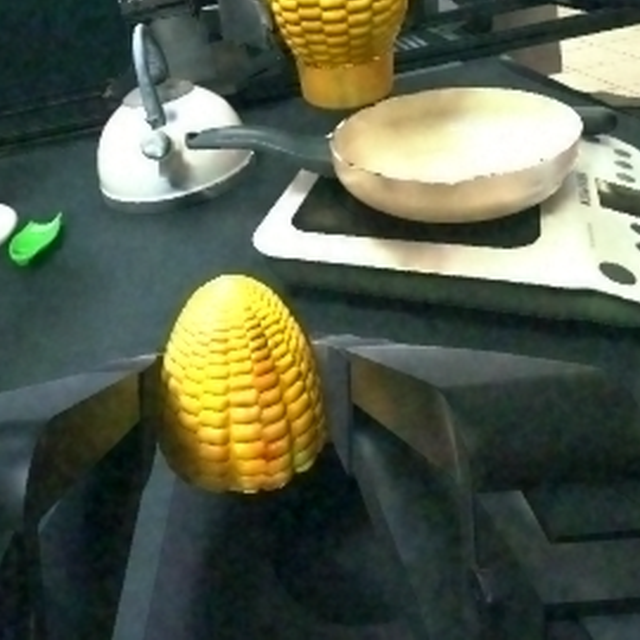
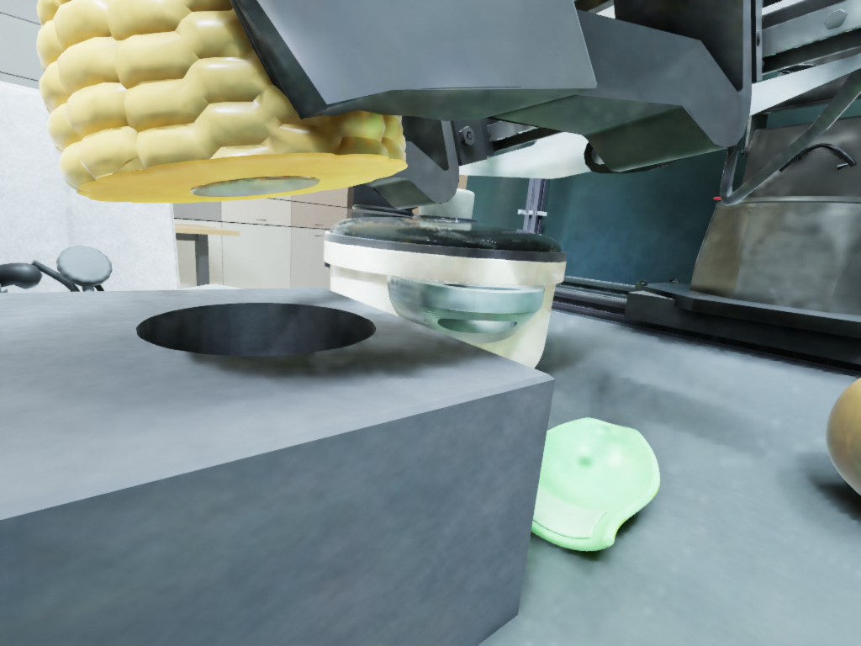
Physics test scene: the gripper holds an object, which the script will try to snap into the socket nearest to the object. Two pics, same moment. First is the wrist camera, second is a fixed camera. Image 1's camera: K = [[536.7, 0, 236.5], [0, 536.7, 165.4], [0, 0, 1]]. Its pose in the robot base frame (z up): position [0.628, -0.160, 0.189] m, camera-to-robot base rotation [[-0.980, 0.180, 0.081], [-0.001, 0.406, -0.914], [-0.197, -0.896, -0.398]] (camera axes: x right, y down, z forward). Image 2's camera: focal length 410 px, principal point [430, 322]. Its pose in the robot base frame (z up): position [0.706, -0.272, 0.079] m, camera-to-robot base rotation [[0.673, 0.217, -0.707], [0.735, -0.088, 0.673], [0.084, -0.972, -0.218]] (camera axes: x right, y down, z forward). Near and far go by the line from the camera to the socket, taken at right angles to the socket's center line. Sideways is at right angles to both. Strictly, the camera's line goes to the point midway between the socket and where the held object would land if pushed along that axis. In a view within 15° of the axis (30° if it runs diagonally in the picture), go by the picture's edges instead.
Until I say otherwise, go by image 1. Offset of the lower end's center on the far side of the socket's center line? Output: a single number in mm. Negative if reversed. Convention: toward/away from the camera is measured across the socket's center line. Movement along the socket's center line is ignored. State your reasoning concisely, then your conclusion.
Image 1: lower end at [242, 427], socket at [351, 519]
Image 2: lower end at [261, 187], socket at [267, 323]
Let g be the gap along the axis, d the offset away from image 1's camera, and s the offset to the right in image 1
s ≈ -20.1 mm
In image 1 it looks 20.2 mm out along the axis: 0.53 g + 0.84 d + 0.1 s = 20.2
In image 2 it looks 17.9 mm out along the axis: 0.97 g - 0.11 d + 0.21 s = 17.9
Solving: g = 24.1 mm, d = 11.2 mm
So: 11.2
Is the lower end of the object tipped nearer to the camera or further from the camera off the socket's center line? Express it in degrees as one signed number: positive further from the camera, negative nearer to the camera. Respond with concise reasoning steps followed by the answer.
Lower end at [242, 427]
30 mm back along its center line: [232, 313]
If it were straight, that would be at [215, 329]
The difference has a component of 13.7 px further from the camera
At about 3.0 px/mm, that's 13.7 / 3.0 = 4.6 mm
Its upper end leans asin(4.6 / 30) = 9° that way, so its lower end points nearer to the camera
So: -9
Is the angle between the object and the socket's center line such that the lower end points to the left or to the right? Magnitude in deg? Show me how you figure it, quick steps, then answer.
Lower end at [242, 427]
30 mm back along its center line: [232, 313]
If it were straight, that would be at [215, 329]
The difference has a component of 18.9 px to the right
At about 4.6 px/mm, that's 18.9 / 4.6 = 4.1 mm
Its upper end leans asin(4.1 / 30) = 8° that way, so its lower end points to the left
So: Left, 8 degrees
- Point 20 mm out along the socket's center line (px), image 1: [340, 461]
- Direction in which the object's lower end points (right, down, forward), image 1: [0.08, 0.97, 0.25]
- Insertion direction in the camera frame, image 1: [0.20, 0.90, 0.40]
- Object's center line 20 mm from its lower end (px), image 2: [224, 14]
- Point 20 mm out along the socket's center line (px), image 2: [267, 218]
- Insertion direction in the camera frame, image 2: [-0.08, 0.97, 0.22]
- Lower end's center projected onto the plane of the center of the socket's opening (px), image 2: [262, 360]
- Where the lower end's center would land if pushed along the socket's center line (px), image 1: [260, 493]
